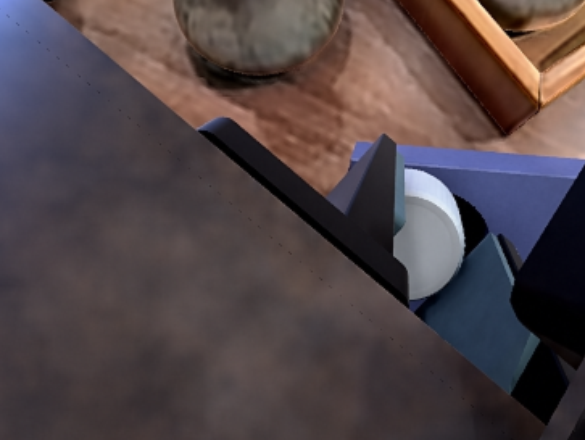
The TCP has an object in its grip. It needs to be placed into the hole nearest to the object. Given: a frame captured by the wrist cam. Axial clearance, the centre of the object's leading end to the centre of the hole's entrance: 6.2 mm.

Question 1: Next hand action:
Swing the object's tail end 5 degrees away from the viewer, pivoting on its leading end. Move the object 7.0 mm to the right and 9.9 mm away from the viewer. Then guide it straight in.
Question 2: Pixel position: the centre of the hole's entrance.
(432, 243)
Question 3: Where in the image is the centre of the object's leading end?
(405, 220)
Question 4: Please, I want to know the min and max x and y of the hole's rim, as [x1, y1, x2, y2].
[375, 190, 490, 294]
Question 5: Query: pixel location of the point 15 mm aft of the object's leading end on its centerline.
(405, 246)
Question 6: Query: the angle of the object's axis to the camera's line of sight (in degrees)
22 degrees
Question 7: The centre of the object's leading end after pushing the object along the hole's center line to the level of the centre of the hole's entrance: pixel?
(406, 208)
